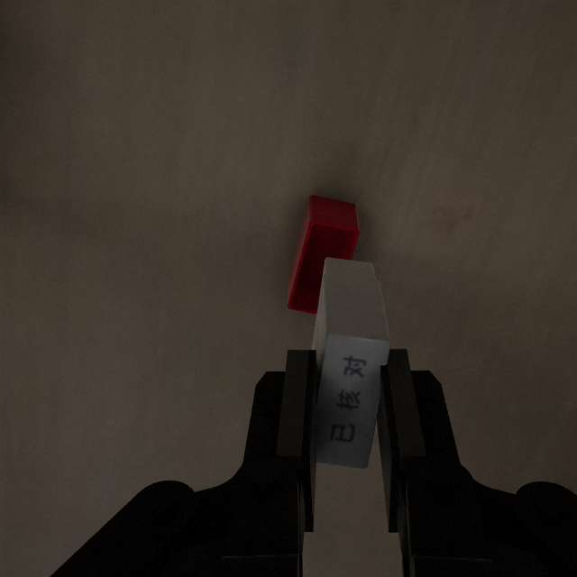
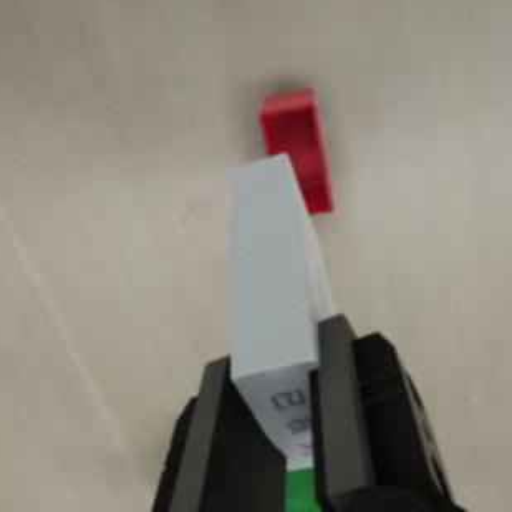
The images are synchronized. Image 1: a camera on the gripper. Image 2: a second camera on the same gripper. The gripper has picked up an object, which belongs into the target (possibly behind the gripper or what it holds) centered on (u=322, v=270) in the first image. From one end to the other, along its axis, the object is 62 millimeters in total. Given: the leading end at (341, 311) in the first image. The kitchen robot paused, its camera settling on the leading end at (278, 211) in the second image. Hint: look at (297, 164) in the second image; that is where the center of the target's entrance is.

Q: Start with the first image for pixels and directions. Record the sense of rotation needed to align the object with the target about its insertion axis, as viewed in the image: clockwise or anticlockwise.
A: clockwise

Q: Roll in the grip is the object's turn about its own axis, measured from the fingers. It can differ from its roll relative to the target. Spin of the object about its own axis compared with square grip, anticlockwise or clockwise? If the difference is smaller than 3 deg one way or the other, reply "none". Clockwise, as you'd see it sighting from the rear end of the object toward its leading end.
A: clockwise

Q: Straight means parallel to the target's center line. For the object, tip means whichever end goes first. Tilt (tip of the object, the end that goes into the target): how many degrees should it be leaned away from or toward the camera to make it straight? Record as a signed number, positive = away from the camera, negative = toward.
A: -13.4°

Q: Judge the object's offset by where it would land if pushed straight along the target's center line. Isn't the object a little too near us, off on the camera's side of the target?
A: Yes

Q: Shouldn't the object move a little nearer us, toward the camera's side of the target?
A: No
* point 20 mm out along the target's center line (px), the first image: (323, 301)
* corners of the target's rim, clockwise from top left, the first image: (312, 222), (357, 231), (331, 315), (289, 307)
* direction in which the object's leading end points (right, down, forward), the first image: [0.05, -0.31, 0.95]
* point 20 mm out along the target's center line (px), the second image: (295, 189)
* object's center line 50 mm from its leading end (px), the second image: (294, 365)
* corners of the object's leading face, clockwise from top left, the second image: (230, 168), (286, 151), (320, 248), (271, 261)
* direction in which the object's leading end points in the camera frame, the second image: [-0.02, -0.61, 0.79]
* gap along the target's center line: 27.7 mm
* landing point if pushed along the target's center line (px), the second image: (283, 173)
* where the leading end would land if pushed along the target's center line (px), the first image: (338, 268)

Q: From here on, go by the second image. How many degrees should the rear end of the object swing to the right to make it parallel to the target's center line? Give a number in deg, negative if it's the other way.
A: -7.4

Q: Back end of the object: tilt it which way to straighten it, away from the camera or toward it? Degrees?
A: Toward the camera, 11.3°

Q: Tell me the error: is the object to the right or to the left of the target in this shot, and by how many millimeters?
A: To the left, 4.3 millimeters

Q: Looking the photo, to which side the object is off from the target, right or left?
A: Left

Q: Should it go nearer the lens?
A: Yes

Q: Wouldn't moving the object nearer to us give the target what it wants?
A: Yes
